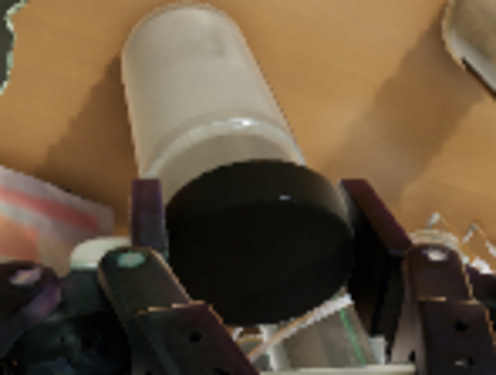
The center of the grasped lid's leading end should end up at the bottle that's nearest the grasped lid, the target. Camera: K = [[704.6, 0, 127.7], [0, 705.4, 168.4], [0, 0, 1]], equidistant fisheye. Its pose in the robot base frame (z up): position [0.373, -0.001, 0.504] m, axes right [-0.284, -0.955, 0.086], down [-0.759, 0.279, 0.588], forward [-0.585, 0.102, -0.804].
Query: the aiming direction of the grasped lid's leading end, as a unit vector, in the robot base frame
[0.06, -0.13, -0.99]

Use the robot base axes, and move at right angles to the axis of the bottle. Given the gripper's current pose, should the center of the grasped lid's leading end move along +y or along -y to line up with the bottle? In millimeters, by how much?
+y, 3.1 mm

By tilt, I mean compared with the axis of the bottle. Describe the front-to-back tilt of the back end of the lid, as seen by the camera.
Leaning away from the camera

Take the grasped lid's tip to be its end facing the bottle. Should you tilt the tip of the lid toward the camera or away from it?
away

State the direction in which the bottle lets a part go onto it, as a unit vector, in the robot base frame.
[0.00, 0.00, -1.00]

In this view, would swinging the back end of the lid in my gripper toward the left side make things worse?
Yes

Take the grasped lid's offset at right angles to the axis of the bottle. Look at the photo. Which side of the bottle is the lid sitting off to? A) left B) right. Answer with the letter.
B

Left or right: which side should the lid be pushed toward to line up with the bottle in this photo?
left

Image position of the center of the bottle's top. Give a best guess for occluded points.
x=228, y=194

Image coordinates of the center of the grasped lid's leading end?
x=253, y=231

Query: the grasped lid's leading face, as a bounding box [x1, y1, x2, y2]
[157, 158, 347, 290]

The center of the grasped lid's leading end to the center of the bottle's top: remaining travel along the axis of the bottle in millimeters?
15.7 mm

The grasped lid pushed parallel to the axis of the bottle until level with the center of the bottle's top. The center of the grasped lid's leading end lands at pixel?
x=239, y=190
